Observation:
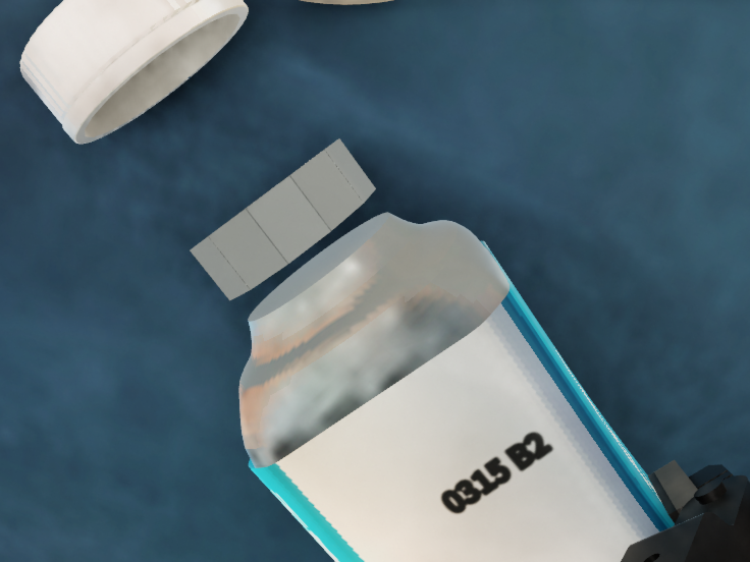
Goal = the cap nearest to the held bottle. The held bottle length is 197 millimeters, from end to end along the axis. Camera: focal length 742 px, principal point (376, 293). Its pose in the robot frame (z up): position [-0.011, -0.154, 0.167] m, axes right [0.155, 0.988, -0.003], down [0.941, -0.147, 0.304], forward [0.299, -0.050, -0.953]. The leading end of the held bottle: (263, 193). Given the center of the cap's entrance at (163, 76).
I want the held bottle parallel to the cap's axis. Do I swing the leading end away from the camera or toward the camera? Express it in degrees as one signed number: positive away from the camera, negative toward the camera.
-1

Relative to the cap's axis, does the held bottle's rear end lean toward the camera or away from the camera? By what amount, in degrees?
Toward, 1 degree

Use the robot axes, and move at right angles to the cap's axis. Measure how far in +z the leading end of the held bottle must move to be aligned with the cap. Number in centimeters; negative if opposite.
-0.6

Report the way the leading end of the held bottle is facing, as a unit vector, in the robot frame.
[-0.89, -0.46, -0.05]

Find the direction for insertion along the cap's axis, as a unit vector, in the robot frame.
[-0.88, -0.48, -0.02]

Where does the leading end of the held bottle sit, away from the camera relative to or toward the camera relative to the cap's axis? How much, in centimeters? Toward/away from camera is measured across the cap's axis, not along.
Toward, 0.6 cm

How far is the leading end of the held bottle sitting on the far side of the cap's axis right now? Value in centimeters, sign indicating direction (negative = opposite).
-0.6

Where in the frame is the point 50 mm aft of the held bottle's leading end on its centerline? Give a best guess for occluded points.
(424, 401)

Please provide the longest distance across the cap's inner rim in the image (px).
194 px

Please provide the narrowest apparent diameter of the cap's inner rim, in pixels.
36 px

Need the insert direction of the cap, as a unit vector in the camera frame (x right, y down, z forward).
[-0.61, -0.76, -0.22]

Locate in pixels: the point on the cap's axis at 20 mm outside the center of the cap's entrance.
(235, 164)

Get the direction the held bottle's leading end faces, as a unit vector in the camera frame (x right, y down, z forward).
[-0.59, -0.78, -0.20]

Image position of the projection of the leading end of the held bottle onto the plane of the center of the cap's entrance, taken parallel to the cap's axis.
(162, 69)

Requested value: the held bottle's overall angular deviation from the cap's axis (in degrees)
2 degrees
